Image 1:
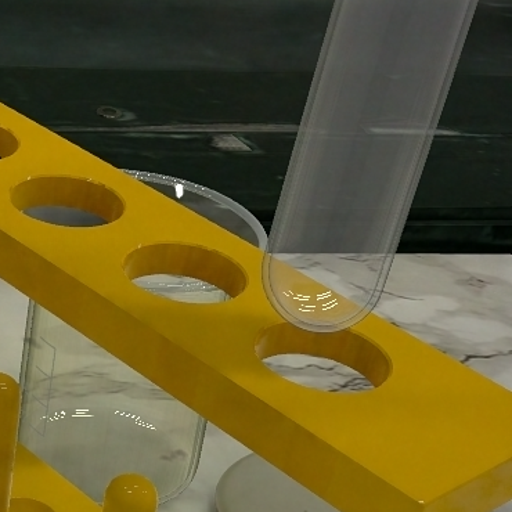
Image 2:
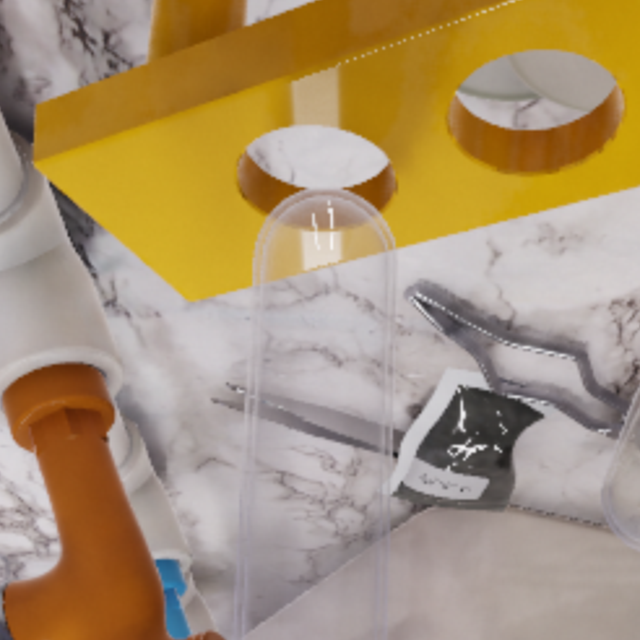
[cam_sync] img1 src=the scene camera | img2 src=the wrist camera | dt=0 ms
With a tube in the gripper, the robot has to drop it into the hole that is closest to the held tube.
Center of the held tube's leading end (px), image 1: x=307, y=324
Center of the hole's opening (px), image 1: x=322, y=354
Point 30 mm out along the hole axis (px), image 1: x=361, y=189
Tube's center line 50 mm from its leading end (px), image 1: x=395, y=34
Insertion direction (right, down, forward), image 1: [-0.09, 0.87, 0.49]
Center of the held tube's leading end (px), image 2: x=328, y=199
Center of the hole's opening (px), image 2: x=316, y=182
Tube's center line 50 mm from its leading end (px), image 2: x=313, y=553
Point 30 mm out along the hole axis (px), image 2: x=306, y=378
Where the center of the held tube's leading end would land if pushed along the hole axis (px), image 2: x=330, y=169
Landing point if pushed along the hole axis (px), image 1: x=301, y=348
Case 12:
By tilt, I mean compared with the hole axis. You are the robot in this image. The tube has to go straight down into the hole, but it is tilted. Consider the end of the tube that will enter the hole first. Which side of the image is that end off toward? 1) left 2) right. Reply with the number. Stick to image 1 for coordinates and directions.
1
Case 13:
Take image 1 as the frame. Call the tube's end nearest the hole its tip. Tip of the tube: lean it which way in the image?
Right
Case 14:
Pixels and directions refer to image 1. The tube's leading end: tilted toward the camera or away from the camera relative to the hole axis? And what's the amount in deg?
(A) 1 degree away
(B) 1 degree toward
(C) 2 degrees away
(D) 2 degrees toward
D
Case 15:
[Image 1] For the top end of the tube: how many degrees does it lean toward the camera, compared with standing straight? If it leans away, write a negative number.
-2°
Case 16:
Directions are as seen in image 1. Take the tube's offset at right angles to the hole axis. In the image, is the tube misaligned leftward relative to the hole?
Yes
